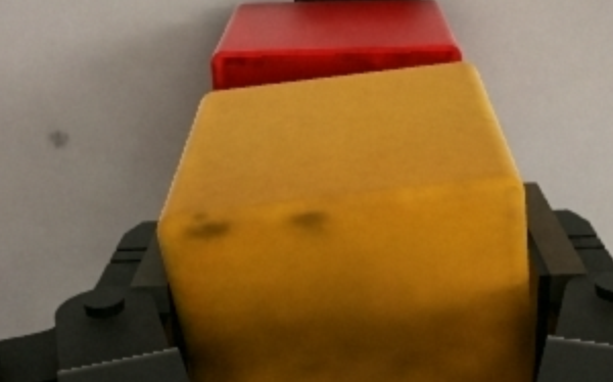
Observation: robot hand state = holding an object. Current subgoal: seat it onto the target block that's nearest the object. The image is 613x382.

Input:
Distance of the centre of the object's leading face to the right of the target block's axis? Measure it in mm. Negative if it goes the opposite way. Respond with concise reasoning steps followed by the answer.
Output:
Leading end at x=353, y=194, target block at x=339, y=172
Gap along the axis ≈ 10.6 mm
Pushed straight on, it lands at x=352, y=172
Its miss has a component of 13.0 px right
Scale that way ≈ 5.21 px/mm
Offset = 13.0 / 5.21 = 2.5 mm
Answer: 2.5
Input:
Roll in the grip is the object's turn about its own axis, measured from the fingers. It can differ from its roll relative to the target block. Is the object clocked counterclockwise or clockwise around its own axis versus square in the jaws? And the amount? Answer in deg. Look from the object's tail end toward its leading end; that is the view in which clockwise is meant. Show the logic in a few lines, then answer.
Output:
Across its leading end, its midline runs from x=226, y=209 to x=482, y=179
Square in the fingers, that would run from x=224, y=198 to x=482, y=190
So it's rolled about 6° counterclockwise
Answer: 6 deg counterclockwise
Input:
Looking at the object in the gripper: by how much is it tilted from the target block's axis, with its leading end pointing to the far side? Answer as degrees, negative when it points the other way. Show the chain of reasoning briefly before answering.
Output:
If it were straight, the object would be seen about 24° from end-on
It's seen about 28° from end-on
Its tail end leans 28 - 24 = 4° to the far side, so its leading end points to the near side
Answer: -4
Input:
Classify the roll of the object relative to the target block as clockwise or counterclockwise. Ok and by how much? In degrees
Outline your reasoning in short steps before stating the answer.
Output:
Across its leading end, its midline runs from x=226, y=209 to x=482, y=179
Matched to the target block, that would run from x=224, y=198 to x=482, y=190
So it's rolled about 5° counterclockwise
Answer: 5 deg counterclockwise
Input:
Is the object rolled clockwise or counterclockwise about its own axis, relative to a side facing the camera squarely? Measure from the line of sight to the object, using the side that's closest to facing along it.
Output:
Counterclockwise
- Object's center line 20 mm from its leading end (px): x=355, y=251
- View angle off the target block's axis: 22 deg
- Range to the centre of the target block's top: 17.7 cm
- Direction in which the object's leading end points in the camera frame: [-0.02, -0.44, 0.90]
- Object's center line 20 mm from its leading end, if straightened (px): x=355, y=244
